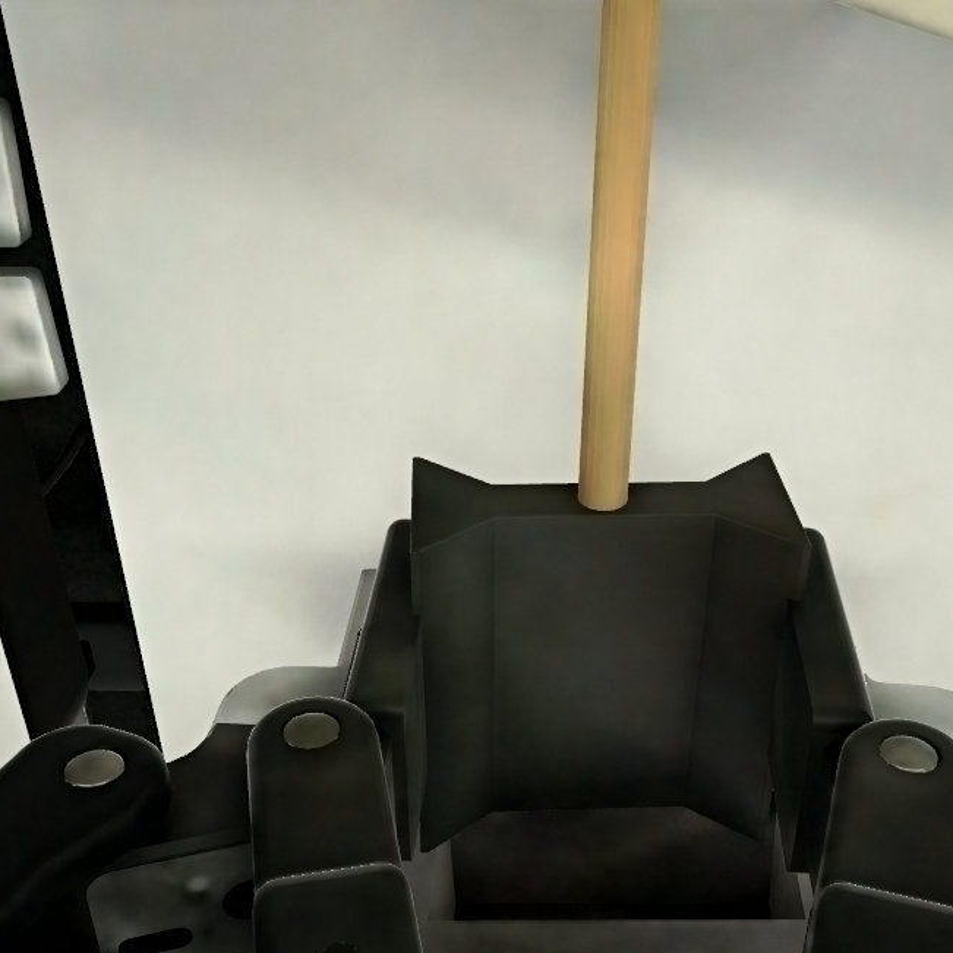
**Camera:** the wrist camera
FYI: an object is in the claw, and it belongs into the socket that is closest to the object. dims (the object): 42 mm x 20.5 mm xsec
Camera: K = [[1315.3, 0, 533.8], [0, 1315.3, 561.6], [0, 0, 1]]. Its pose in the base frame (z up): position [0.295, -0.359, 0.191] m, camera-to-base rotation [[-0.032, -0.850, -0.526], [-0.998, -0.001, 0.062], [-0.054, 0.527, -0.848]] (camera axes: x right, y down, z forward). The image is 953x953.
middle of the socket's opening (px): (613, 847)
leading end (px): (585, 792)
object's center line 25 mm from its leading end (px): (594, 635)
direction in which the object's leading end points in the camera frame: [-0.02, 0.84, 0.55]
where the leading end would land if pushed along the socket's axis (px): (586, 847)
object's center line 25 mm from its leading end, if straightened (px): (582, 632)
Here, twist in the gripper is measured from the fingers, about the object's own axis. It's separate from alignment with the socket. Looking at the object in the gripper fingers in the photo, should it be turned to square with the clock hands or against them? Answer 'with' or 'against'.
with
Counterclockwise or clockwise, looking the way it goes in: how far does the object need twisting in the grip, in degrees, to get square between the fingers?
clockwise, 6 degrees
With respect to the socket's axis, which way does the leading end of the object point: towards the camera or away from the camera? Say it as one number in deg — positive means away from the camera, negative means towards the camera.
+1
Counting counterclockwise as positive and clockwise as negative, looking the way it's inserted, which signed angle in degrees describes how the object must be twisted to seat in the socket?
-5°
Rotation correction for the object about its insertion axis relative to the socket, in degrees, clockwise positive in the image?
+5
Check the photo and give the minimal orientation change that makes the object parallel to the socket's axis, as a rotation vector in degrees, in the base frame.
[0, 1, 3]
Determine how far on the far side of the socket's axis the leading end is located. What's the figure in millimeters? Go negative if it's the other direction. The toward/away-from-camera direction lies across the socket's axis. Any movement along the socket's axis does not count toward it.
+0.1
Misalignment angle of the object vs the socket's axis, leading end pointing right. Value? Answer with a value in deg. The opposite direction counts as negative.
-3
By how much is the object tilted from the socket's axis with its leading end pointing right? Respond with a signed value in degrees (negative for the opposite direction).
-3
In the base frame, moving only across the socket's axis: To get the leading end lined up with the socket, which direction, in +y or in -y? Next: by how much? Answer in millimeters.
3.6 mm -y
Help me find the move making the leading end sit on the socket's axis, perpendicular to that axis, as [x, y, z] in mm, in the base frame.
[0.0, -3.6, 0.0]
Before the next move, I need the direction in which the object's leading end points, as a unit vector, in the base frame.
[-1.00, 0.06, -0.02]
